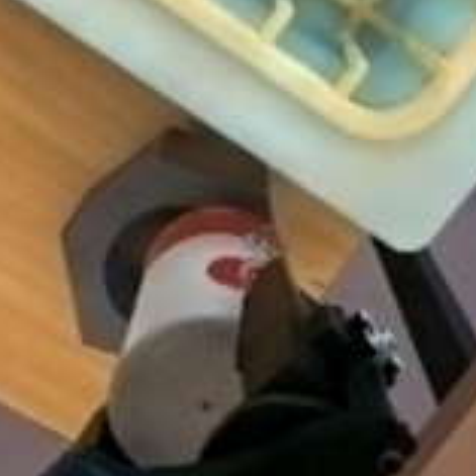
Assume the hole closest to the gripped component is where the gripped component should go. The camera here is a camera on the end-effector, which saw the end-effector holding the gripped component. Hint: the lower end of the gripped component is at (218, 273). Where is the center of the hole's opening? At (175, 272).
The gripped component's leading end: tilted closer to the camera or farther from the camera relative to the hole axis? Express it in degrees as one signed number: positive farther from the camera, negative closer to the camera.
-4.2
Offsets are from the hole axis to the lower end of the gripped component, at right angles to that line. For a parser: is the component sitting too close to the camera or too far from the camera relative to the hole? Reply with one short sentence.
It is too close to the camera.
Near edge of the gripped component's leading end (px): (229, 207)
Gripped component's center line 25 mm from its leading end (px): (213, 320)
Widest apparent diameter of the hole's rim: 143 px
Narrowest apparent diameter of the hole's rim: 131 px
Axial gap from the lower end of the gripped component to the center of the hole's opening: 16.0 mm
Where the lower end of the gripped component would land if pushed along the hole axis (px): (220, 251)
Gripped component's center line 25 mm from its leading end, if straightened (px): (214, 314)
